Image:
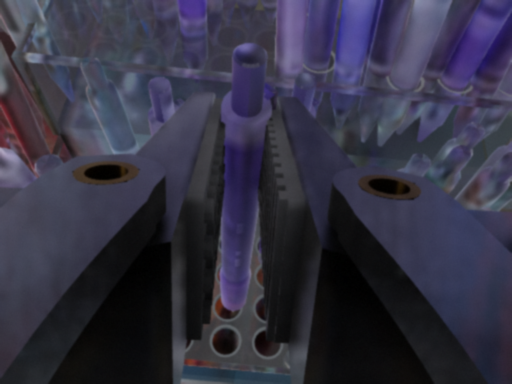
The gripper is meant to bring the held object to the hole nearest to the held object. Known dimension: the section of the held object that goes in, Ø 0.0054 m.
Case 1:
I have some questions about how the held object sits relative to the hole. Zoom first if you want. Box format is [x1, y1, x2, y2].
[190, 250, 290, 350]
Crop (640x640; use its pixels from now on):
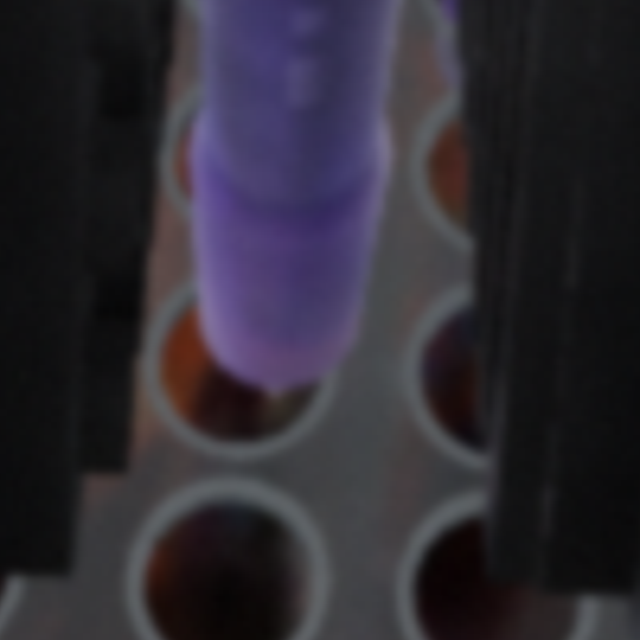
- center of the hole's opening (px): (241, 359)
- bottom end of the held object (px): (274, 383)
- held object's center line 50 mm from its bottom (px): (293, 110)
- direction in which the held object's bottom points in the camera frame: [-0.06, 0.52, 0.85]
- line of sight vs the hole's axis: 14.9 degrees
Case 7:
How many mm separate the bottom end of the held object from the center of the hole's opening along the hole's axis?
Hard to tell when looking along the axis: roughly 0 to 13 mm. A side view would settle it.
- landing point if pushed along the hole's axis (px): (274, 395)
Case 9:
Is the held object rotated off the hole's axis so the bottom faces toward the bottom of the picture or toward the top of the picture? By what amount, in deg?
down, 2.2 degrees
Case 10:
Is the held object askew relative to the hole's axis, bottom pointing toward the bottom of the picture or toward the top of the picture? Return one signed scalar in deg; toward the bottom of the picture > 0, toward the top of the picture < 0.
2.2
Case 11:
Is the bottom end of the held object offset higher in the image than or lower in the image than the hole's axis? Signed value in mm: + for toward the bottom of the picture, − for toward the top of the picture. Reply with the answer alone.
2.5
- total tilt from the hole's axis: 2.2 degrees
